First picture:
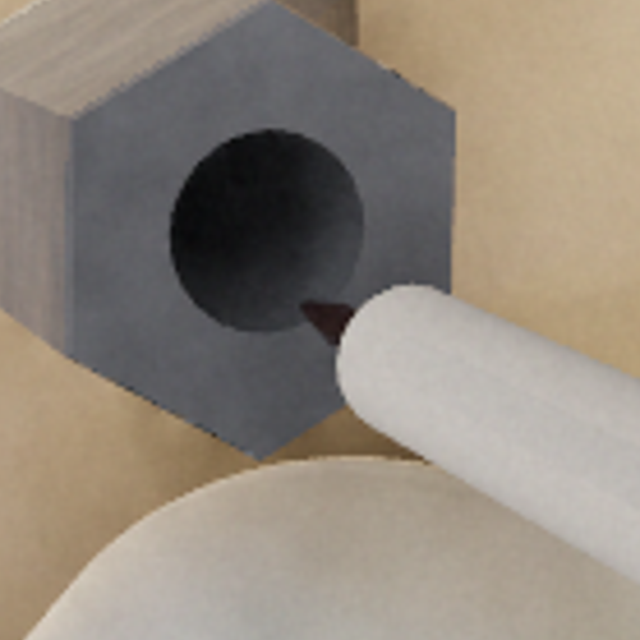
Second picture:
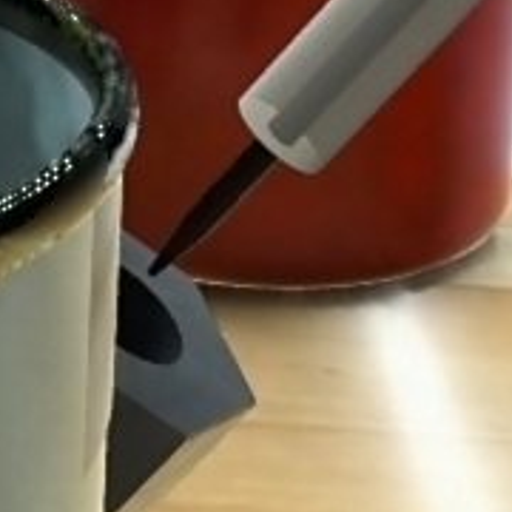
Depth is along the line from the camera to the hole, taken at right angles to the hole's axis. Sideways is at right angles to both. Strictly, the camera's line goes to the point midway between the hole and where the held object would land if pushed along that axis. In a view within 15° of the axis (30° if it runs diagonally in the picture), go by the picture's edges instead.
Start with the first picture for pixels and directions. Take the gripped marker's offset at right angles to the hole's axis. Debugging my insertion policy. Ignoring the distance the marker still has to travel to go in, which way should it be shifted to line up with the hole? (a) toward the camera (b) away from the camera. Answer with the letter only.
a
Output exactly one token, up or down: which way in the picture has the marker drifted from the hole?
down
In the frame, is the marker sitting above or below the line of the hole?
Below
